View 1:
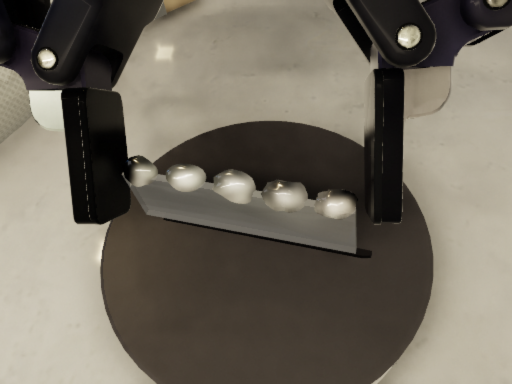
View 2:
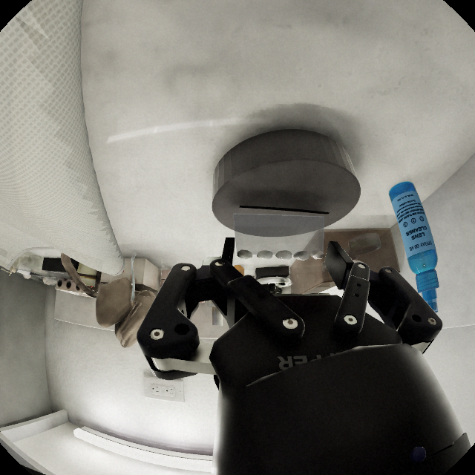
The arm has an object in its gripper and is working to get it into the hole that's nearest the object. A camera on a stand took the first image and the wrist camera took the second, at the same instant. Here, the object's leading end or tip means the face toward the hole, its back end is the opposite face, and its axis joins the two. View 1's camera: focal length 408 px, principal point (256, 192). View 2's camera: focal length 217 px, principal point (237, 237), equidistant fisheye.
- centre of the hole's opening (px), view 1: (263, 233)
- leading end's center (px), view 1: (247, 230)
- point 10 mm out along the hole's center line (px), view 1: (261, 219)
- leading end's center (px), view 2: (281, 214)
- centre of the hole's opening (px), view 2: (288, 209)
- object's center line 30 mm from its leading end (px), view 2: (284, 253)
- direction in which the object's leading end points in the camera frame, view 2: [-0.02, -0.97, 0.23]
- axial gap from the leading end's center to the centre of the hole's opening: 4 mm
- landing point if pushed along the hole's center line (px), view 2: (281, 210)
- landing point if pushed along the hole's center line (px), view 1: (248, 236)
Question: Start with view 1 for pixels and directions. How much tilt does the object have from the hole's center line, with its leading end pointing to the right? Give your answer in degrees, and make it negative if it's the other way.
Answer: 2
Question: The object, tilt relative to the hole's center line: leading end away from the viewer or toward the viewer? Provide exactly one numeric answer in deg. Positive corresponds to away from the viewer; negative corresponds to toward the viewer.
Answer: 8
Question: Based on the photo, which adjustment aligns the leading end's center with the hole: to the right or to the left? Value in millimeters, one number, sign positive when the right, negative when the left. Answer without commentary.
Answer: 5
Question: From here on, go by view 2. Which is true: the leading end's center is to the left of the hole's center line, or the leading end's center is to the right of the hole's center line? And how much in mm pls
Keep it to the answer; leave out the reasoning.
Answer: left, 5 mm
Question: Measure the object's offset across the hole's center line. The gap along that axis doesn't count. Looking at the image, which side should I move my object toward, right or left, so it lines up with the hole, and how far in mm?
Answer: Right, 5 mm
